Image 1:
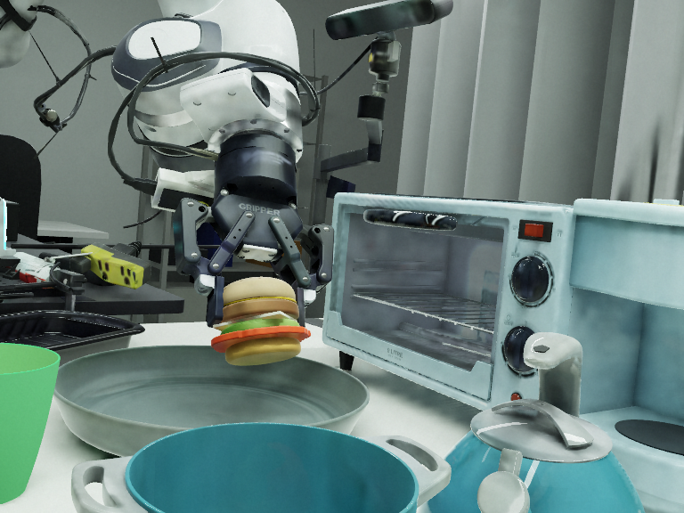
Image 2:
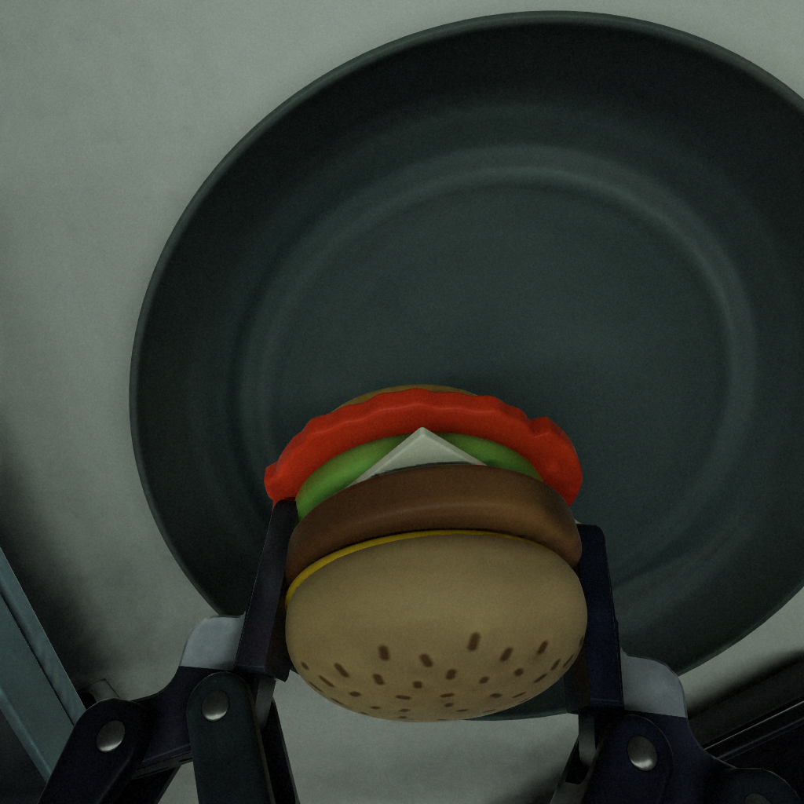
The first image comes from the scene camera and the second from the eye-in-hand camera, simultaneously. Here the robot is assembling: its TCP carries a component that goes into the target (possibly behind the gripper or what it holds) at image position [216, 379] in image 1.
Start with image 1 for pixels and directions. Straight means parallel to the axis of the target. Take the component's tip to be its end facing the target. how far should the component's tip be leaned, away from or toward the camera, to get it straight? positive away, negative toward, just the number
+22.7°
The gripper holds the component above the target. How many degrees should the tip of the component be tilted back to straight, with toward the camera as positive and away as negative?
-22.7°
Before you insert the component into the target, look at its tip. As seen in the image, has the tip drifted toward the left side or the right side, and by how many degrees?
The right side, 10.3 degrees
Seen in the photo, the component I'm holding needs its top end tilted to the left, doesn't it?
No
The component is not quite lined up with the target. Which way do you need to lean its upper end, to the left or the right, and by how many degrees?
To the right, 10.3°
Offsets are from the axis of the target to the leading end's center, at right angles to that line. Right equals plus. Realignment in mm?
-36.6 mm
